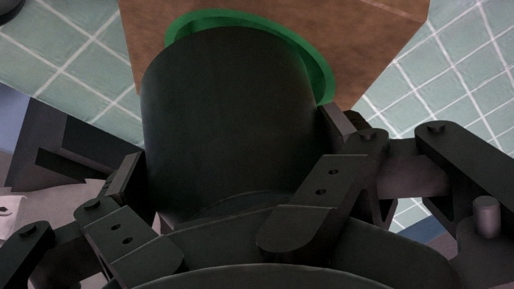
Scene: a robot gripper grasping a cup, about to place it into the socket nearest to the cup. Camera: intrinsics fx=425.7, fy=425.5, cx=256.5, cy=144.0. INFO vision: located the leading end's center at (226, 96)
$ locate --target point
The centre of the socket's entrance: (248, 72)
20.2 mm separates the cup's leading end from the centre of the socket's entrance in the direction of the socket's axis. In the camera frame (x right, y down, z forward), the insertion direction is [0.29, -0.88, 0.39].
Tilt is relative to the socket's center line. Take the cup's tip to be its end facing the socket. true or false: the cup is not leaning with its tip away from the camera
false
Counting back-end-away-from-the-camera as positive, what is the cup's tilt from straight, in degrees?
-21 degrees
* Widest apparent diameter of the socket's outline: 160 px
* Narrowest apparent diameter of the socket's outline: 85 px
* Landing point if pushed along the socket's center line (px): (239, 61)
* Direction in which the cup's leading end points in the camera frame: [-0.18, -0.77, 0.61]
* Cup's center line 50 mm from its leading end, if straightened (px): (187, 197)
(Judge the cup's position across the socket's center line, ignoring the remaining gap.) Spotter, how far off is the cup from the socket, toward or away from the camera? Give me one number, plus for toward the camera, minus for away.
+7.2 mm
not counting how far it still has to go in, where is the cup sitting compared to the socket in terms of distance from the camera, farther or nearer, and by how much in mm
nearer, 7.2 mm
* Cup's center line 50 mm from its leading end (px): (243, 188)
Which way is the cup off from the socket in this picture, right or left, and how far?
Left, 5.9 mm
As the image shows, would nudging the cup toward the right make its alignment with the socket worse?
No
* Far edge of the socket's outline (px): (235, 105)
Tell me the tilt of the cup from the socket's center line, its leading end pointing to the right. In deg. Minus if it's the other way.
-22
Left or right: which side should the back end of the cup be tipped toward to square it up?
Left
